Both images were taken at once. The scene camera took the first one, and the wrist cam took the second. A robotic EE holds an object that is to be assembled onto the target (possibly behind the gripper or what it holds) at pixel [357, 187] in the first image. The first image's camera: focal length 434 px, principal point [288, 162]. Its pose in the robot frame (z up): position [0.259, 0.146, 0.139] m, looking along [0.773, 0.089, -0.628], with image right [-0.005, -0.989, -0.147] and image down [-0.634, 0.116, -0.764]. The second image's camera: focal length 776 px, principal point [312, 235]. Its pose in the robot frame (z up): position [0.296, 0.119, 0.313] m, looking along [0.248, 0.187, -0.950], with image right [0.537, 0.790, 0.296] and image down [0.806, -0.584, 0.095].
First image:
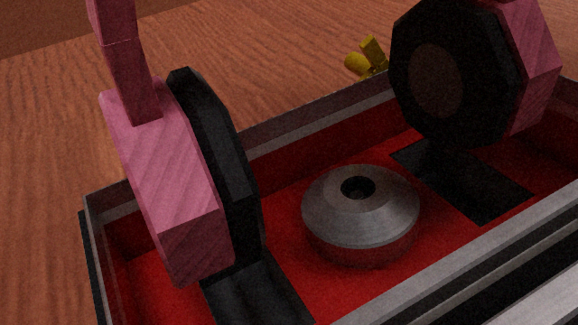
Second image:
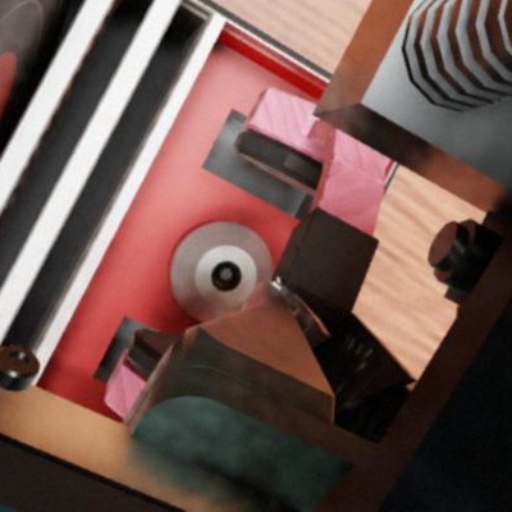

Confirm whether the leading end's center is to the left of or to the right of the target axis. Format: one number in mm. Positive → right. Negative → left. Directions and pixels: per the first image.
-5.8
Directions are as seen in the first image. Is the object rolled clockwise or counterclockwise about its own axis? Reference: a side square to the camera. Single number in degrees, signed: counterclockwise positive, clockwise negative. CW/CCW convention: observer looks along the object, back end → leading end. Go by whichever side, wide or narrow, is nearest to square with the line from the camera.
33.7
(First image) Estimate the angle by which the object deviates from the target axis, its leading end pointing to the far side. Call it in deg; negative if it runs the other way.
2.6
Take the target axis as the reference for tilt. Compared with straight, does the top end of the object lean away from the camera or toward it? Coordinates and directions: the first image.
toward
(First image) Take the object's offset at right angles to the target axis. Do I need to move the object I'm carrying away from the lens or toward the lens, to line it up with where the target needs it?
I need to move it away from the lens.
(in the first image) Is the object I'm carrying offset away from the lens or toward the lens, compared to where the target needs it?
It's offset toward the lens.
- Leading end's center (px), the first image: [337, 177]
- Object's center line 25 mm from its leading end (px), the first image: [339, 108]
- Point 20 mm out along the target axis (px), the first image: [354, 136]
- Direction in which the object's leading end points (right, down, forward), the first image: [0.06, 0.74, 0.67]
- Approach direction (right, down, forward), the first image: [0.15, 0.76, 0.63]
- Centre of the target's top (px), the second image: [226, 276]
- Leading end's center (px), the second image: [239, 262]
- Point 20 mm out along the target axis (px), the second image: [238, 285]
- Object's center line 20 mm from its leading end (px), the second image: [246, 271]
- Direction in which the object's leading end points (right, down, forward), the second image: [-0.20, -0.10, 0.97]
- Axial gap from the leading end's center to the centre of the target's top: 8.1 mm
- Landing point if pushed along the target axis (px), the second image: [235, 259]
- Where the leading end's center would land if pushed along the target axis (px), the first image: [339, 196]
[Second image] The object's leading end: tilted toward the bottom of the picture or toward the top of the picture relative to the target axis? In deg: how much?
0.4° up
